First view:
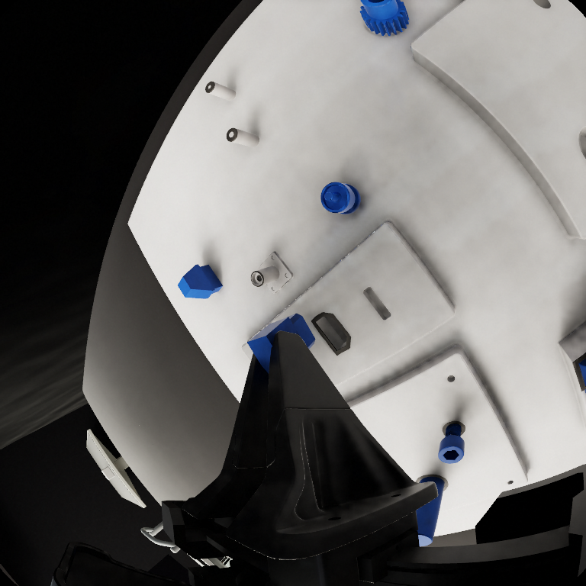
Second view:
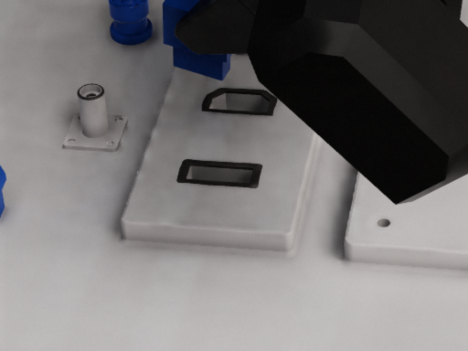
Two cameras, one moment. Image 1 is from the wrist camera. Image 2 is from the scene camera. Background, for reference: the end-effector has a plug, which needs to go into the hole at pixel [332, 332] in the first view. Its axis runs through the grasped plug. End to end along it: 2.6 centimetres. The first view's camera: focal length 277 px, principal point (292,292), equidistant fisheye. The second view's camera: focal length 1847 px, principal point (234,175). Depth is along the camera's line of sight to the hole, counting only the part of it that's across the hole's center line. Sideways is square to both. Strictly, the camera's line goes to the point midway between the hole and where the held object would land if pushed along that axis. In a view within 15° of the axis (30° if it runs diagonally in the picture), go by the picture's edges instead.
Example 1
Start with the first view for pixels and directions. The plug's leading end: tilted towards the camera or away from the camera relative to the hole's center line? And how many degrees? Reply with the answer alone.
towards, 8 degrees
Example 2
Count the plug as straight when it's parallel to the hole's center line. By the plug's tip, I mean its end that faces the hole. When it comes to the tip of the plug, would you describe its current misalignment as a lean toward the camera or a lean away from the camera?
Toward
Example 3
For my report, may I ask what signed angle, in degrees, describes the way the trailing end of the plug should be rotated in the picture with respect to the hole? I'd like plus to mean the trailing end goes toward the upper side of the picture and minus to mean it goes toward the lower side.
+4°
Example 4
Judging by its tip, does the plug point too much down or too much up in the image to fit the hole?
up
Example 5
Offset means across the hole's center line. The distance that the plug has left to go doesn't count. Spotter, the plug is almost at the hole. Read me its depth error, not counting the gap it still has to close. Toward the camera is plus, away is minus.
-1.9 mm
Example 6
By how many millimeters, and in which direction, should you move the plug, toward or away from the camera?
1.9 mm toward the camera
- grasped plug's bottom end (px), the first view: (302,329)
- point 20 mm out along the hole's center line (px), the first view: (315,349)
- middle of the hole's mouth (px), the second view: (239,101)
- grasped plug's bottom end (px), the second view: (203,65)
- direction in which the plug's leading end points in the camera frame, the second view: [-0.01, 0.69, 0.72]
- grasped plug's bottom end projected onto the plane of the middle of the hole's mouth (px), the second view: (206,104)
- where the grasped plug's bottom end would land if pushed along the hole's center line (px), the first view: (316,318)
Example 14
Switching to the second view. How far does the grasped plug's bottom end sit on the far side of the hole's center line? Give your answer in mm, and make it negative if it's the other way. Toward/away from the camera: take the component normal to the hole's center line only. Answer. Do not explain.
-0.5
